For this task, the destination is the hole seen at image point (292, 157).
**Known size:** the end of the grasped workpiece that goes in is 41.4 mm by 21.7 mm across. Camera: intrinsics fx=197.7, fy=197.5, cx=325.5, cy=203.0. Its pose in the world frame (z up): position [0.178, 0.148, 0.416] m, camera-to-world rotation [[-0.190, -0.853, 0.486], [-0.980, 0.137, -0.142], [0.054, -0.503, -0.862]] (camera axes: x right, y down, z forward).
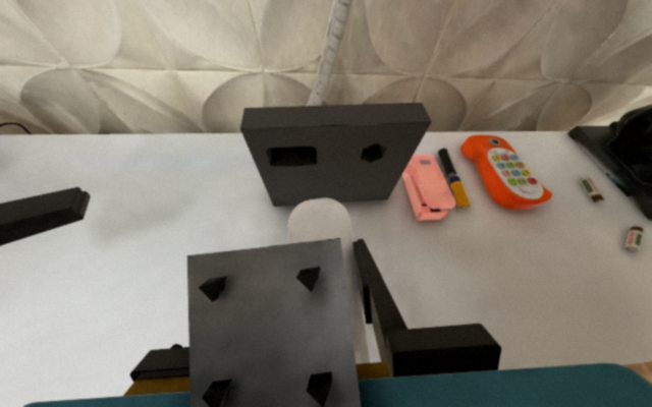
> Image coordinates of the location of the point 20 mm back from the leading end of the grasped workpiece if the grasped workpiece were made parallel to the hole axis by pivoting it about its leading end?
(319, 227)
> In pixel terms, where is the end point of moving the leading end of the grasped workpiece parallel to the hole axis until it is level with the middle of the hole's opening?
(313, 141)
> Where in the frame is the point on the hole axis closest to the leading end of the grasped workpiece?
(292, 214)
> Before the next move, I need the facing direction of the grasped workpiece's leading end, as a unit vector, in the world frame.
[0.96, -0.06, 0.26]
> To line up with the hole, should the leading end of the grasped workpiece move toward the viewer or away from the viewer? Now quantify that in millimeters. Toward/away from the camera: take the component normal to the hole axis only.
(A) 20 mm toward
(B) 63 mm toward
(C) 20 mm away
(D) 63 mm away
C
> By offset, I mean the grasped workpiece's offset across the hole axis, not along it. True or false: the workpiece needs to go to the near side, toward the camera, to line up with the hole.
False
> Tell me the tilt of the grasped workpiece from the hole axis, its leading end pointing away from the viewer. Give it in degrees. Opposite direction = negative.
-15
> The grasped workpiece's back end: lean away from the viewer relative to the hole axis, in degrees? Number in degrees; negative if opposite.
+15
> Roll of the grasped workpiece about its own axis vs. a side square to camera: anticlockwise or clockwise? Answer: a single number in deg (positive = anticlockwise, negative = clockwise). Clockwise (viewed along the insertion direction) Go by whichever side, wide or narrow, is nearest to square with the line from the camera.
+8
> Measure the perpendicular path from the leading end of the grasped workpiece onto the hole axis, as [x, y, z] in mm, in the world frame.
[2.2, 19.5, -19.1]
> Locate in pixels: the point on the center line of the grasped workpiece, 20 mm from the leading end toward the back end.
(320, 229)
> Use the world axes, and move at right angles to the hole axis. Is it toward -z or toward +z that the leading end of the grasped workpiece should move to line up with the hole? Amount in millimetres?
-z, 19 mm
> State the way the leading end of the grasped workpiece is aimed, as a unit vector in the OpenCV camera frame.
[-0.11, -0.96, 0.25]
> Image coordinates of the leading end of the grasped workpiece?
(317, 201)
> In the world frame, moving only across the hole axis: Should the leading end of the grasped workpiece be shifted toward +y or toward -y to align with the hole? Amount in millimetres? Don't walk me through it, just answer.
+y, 19 mm
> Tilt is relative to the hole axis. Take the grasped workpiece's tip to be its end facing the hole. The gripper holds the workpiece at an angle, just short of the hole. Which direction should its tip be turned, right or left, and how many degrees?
Right, 3 degrees
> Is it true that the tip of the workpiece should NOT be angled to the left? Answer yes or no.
yes
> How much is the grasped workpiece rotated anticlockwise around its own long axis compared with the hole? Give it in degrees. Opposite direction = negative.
+10
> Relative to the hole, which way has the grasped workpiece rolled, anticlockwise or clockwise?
Anticlockwise
